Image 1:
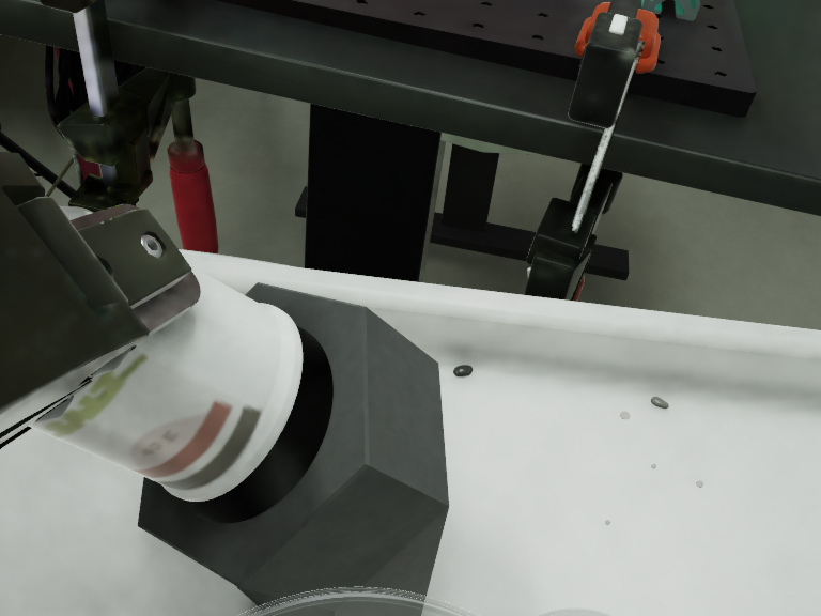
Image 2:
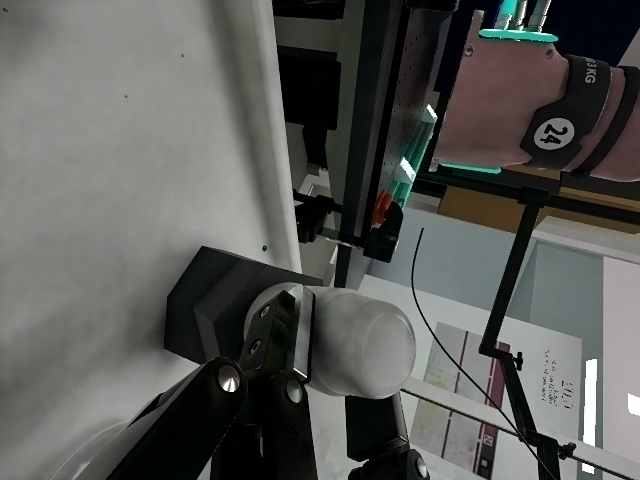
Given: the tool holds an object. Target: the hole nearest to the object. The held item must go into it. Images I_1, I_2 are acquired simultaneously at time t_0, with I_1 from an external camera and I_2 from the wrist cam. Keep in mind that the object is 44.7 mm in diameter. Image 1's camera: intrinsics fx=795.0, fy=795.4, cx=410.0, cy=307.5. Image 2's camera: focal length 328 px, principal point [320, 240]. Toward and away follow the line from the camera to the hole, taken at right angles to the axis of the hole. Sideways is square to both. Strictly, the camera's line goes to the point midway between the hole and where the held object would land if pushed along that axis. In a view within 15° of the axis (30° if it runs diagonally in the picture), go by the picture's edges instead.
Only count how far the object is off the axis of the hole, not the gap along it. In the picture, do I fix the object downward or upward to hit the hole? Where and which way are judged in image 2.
Fix it downward in the picture.
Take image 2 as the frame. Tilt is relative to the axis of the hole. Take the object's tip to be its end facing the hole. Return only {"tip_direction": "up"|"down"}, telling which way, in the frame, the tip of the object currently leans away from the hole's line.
{"tip_direction": "down"}
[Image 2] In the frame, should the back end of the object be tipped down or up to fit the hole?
down
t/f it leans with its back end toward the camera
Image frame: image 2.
true
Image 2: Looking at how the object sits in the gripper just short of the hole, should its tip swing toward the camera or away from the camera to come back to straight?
Its tip should swing 7° toward the camera.
